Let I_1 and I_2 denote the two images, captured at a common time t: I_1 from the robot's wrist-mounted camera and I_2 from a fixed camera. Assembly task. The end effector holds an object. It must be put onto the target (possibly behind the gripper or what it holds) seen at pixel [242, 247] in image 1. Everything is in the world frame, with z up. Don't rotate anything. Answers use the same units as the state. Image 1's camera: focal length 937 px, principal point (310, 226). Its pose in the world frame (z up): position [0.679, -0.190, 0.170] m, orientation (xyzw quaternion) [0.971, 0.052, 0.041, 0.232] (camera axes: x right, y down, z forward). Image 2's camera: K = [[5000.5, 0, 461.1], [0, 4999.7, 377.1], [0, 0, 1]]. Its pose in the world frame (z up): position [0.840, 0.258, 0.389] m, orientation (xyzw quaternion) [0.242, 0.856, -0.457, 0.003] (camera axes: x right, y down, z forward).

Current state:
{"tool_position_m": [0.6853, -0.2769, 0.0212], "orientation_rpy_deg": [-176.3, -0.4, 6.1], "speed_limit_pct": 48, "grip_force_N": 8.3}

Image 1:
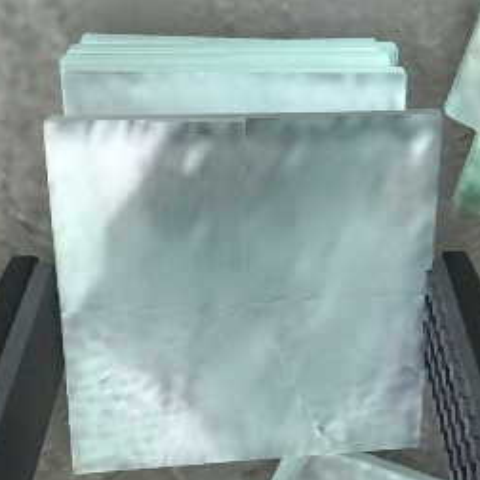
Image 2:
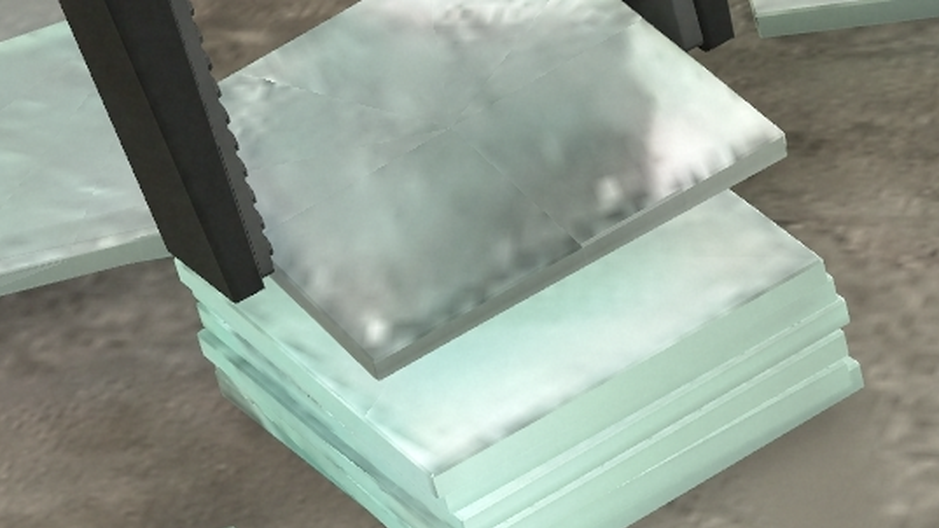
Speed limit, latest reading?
48%

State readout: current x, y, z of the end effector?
[0.6853, -0.2769, 0.0212]
